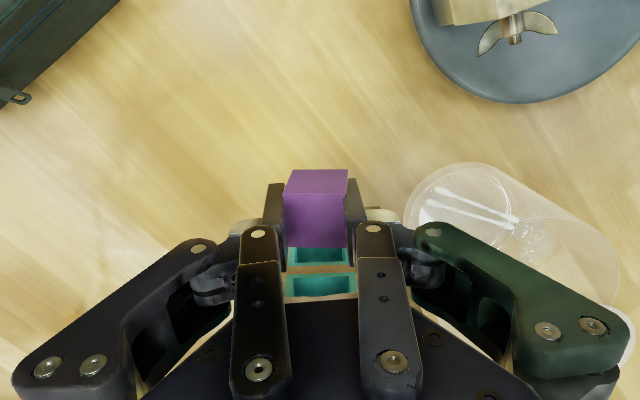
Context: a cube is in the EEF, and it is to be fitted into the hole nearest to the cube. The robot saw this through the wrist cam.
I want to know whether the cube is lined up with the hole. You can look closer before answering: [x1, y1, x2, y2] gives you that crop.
[250, 160, 470, 380]
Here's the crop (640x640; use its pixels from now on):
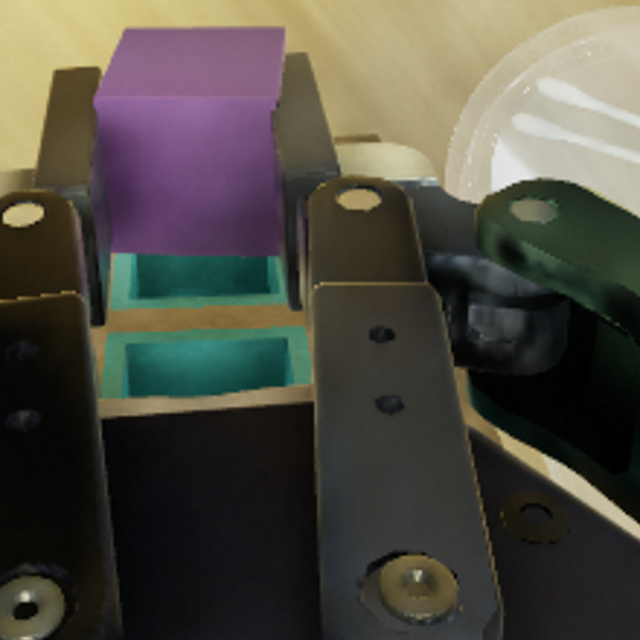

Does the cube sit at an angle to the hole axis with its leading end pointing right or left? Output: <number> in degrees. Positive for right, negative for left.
1

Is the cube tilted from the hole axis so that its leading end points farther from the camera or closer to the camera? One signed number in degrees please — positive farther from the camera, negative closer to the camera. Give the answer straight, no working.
4

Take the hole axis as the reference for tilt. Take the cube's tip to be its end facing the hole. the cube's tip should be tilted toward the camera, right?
yes

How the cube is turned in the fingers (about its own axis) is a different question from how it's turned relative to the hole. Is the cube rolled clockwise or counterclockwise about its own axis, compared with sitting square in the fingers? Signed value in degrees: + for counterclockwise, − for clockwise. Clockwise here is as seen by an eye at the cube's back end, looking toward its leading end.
-9

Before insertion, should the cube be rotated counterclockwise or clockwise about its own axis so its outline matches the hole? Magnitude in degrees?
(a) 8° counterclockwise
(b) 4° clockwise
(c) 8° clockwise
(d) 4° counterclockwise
a

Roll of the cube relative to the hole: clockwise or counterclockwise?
clockwise

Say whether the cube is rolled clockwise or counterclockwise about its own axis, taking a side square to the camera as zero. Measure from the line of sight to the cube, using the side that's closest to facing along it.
clockwise

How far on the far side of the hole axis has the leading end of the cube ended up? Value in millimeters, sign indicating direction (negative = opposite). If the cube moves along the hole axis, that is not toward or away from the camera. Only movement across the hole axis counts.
4.5
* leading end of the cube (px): (203, 210)
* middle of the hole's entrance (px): (208, 390)
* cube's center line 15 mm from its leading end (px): (198, 124)
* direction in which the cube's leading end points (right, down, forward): [0.05, 0.89, 0.45]
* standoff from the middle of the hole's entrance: 30.4 mm
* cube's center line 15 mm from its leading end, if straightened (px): (200, 121)
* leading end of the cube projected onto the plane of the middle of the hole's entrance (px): (208, 373)
